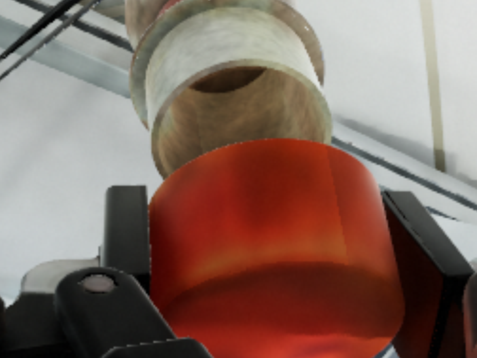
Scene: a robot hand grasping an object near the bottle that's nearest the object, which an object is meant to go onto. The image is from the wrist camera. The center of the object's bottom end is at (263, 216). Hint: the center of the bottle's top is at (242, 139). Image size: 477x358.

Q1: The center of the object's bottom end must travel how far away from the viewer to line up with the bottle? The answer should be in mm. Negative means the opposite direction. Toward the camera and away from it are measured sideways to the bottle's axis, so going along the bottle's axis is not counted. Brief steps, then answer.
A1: Leading end at (263, 216), bottle at (242, 139)
Gap along the axis ≈ 27.2 mm
Pushed straight on, it lands at (243, 132)
Its miss has a component of 7.0 px toward the viewer
Scale that way ≈ 4.01 px/mm
Offset = 7.0 / 4.01 = 1.7 mm
Answer: 1.7
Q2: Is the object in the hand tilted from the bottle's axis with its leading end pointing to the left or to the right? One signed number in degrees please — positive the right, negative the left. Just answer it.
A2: 5
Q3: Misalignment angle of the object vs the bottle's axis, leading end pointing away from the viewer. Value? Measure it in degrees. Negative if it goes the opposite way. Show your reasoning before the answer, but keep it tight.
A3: Leading end at (263, 216)
20 mm back along its center line: (275, 311)
If it were straight, that would be at (281, 293)
The difference has a component of 19.1 px away from the viewer
At about 4.2 px/mm, that's 19.1 / 4.2 = 4.5 mm
Its rear end leans asin(4.5 / 20) = 13° that way, so its leading end points toward the viewer
Answer: -13
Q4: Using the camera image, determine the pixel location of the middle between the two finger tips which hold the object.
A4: (256, 231)
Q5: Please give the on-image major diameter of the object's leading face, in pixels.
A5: 237
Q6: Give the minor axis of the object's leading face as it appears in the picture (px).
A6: 142
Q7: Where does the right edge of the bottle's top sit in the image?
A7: (332, 117)
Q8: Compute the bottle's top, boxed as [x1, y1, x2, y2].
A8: [149, 58, 332, 212]
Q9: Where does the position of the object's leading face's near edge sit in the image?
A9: (243, 140)
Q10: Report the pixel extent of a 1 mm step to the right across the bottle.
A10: 4.9
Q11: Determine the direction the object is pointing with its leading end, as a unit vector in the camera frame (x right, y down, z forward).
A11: [0.01, -0.73, 0.68]
